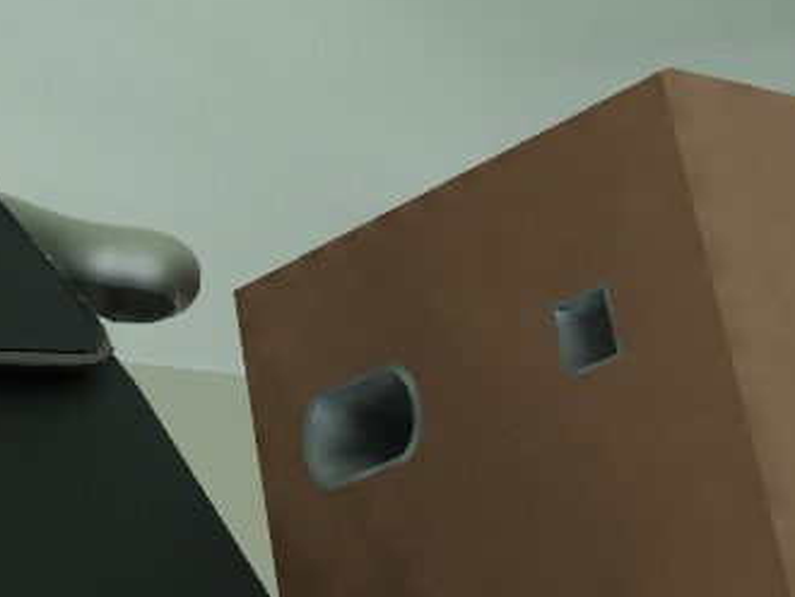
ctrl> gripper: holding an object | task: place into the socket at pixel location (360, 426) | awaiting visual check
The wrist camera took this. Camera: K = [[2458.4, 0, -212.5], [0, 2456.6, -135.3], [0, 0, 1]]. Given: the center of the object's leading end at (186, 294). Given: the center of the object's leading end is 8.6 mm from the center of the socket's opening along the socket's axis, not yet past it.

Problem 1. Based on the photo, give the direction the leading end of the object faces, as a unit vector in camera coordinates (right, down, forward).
[0.85, 0.35, 0.40]
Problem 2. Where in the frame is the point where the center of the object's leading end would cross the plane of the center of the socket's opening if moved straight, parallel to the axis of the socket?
(297, 311)
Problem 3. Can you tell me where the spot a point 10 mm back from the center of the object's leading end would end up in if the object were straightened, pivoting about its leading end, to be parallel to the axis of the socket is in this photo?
(49, 274)
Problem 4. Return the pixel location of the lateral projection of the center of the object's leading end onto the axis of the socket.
(245, 412)
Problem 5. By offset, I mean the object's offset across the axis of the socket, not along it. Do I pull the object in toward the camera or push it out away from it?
Pull it in toward the camera, 6.6 mm.
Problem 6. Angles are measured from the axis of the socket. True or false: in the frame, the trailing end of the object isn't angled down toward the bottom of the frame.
True
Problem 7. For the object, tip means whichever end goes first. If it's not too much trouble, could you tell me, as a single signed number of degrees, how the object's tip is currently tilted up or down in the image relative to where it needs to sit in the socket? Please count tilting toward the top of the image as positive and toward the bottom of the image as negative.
-9°
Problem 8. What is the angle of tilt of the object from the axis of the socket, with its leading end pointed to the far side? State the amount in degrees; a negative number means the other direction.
-1
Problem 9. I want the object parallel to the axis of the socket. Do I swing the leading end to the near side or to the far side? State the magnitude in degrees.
1° to the far side
